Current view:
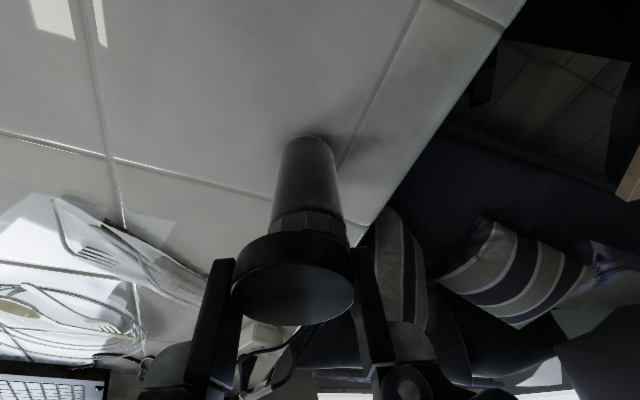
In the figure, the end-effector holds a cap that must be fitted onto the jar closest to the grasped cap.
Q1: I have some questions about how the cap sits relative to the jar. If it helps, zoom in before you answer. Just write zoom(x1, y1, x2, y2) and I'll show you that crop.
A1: zoom(180, 140, 370, 330)
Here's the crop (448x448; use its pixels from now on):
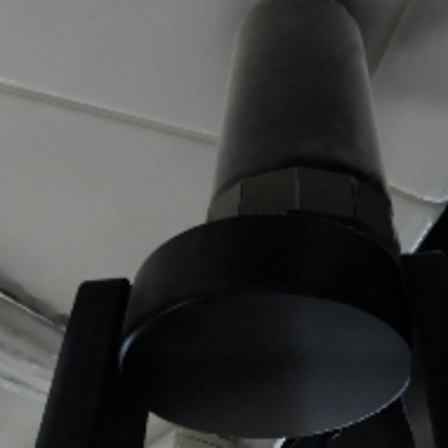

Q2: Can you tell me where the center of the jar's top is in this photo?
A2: (301, 282)

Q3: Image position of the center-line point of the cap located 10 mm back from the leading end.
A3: (270, 359)

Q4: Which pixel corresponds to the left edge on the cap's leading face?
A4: (132, 306)

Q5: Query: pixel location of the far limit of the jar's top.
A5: (299, 341)

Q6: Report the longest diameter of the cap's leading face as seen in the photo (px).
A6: 274

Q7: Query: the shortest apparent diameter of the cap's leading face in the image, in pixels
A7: 160

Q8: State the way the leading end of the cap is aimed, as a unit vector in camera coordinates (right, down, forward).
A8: [-0.06, -0.65, 0.76]

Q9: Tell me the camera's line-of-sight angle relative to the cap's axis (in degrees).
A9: 56

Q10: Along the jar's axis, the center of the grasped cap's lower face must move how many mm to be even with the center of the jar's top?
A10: 9.7 mm

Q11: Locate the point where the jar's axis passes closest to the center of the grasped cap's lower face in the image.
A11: (301, 328)

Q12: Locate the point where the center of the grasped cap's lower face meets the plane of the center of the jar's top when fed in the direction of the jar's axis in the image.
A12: (273, 257)

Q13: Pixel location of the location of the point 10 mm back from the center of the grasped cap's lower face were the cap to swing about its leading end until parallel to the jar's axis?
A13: (269, 358)

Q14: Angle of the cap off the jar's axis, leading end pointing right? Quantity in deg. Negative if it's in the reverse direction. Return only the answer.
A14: -1

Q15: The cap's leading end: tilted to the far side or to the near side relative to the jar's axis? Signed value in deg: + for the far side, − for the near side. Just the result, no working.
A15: -1

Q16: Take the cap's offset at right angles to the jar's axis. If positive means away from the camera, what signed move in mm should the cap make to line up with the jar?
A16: +7.3 mm

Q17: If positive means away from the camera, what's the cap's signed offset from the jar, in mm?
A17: -7.3 mm
